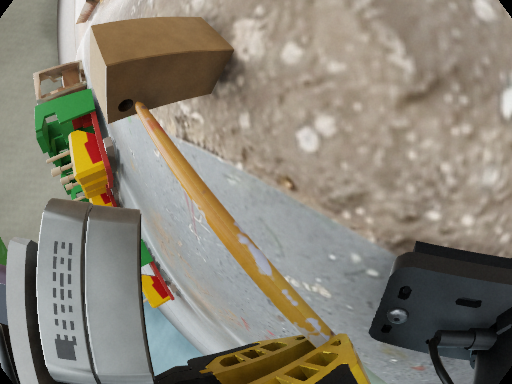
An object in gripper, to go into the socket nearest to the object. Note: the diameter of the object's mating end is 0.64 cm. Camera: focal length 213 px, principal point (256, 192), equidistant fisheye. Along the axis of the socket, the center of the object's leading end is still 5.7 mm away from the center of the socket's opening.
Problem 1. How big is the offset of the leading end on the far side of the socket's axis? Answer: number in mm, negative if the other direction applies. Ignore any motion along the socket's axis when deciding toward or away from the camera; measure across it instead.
-3.7

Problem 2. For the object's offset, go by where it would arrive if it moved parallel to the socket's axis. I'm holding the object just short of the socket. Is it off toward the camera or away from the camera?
It's off toward the camera.

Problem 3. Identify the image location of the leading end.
(137, 103)

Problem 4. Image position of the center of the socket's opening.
(125, 105)

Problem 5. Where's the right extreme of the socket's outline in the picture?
(133, 101)

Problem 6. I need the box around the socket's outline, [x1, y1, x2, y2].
[118, 99, 133, 111]

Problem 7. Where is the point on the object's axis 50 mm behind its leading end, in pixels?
(193, 184)

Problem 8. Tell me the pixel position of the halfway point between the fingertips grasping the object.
(336, 339)

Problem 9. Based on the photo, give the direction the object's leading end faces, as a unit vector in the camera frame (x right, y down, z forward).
[-0.62, -0.79, 0.01]

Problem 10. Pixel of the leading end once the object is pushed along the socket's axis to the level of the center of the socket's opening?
(133, 95)
